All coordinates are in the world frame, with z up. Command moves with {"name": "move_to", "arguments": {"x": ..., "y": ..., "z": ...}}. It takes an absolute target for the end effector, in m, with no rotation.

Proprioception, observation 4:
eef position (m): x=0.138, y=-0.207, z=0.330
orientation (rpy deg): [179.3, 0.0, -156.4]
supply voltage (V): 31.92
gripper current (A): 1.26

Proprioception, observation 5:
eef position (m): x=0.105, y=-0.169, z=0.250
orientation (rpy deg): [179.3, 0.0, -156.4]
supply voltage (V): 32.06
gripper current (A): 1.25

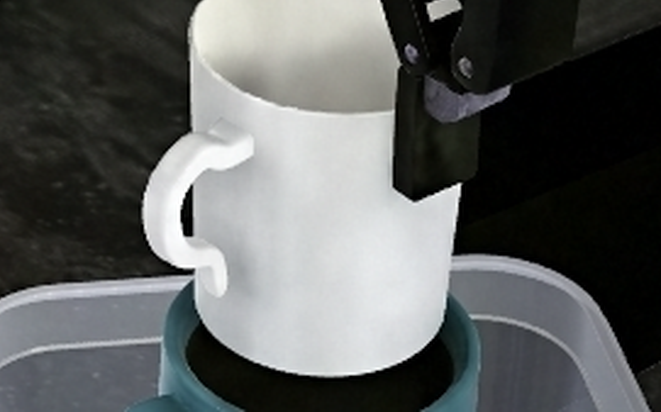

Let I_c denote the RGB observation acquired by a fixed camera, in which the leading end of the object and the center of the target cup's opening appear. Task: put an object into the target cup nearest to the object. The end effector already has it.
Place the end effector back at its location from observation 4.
{"name": "move_to", "arguments": {"x": 0.138, "y": -0.207, "z": 0.330}}
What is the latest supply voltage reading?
32.06 V
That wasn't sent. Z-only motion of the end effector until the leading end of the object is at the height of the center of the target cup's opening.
{"name": "move_to", "arguments": {"x": 0.105, "y": -0.169, "z": 0.249}}
